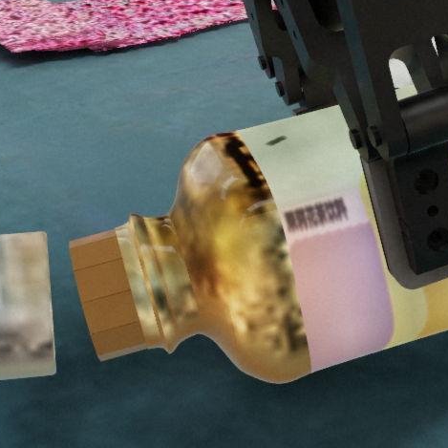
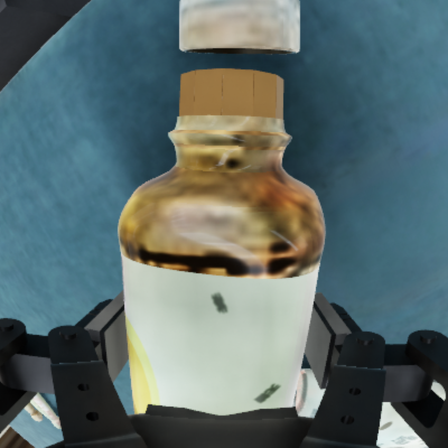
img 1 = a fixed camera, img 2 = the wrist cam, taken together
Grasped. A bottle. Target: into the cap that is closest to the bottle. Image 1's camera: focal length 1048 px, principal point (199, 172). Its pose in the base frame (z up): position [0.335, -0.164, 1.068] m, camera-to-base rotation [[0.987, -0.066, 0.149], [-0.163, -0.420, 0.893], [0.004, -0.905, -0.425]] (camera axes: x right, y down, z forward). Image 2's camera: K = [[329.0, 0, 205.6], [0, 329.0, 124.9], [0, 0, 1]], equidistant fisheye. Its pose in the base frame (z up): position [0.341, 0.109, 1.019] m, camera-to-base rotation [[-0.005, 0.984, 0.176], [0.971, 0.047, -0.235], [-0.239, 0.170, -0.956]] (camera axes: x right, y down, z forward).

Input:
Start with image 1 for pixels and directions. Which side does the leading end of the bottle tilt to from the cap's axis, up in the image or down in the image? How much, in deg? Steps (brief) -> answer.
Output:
Leading end at (84, 301)
50 mm back along its center line: (253, 253)
If it were straight, that would be at (257, 286)
The difference has a component of 33.0 px up in the image
At about 3.48 px/mm, that's 33.0 / 3.48 = 9.5 mm
Its back end leans asin(9.5 / 50) = 11° that way, so its leading end points down in the image
Answer: Down, 11°

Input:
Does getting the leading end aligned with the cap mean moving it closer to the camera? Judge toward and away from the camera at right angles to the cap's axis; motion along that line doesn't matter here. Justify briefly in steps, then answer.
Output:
Image 1: leading end at (84, 301), cap at (51, 302)
Image 2: leading end at (231, 78), cap at (239, 51)
Let g be the gap along the axis, d the offset away from image 1's camera, and s the offset downward in image 1
s ≈ 0.4 mm
In image 1 it looks 9.2 mm out along the axis: 1.0 g = 9.2
In image 2 it looks -2.5 mm across the axis (right is positive): 0.91 d - 0.4 s = -2.5
Solving: g = 9.2 mm, d = -2.6 mm
Answer: No

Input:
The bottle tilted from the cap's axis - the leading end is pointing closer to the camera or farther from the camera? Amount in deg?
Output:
Farther, 5°
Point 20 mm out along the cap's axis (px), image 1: (121, 296)
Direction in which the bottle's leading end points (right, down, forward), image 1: [-0.96, 0.27, -0.08]
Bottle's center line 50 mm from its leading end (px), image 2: (226, 225)
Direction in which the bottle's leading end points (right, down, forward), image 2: [0.03, -1.00, 0.03]
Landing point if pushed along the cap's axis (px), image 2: (231, 51)
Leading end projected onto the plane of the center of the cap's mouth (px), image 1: (51, 304)
